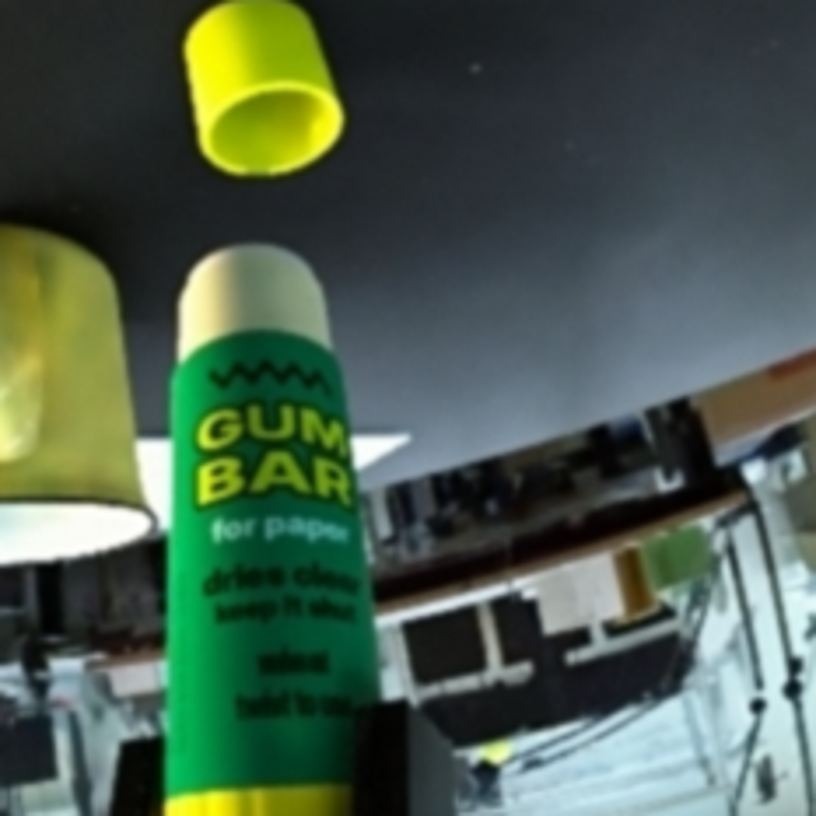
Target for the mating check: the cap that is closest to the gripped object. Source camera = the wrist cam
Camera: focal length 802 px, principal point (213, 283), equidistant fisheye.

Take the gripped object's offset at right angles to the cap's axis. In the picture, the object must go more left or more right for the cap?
More right
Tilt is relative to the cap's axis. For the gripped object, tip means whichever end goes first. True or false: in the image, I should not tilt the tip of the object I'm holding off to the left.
False
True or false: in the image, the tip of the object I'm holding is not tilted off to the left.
True
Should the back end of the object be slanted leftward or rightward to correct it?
It should be slanted rightward.
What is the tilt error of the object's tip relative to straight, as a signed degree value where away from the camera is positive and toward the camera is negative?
+17°
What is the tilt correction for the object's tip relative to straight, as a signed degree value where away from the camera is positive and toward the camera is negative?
-17°
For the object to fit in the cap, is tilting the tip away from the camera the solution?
No
